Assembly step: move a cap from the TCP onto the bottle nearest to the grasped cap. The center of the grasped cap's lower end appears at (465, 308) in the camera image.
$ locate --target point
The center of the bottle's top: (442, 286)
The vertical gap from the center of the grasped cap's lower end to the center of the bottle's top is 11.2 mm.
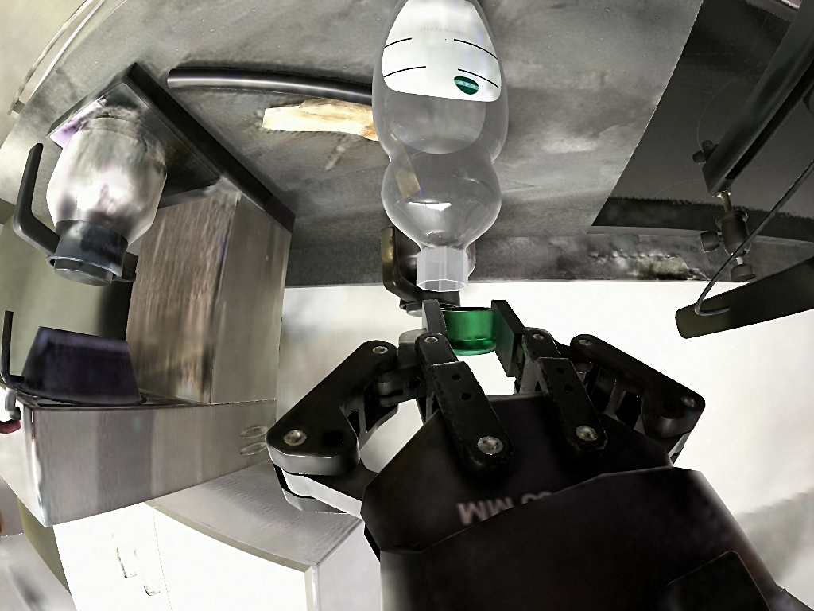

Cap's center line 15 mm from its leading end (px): (466, 339)
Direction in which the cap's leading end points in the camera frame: [-0.02, -1.00, -0.05]
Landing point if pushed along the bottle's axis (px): (465, 286)
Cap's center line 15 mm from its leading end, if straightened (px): (465, 340)
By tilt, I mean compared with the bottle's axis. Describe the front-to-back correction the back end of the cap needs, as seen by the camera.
Leaning toward the camera
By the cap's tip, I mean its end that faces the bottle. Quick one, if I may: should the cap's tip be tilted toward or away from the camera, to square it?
Away
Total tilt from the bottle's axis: 14 deg
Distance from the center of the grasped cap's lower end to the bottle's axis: 11.5 mm
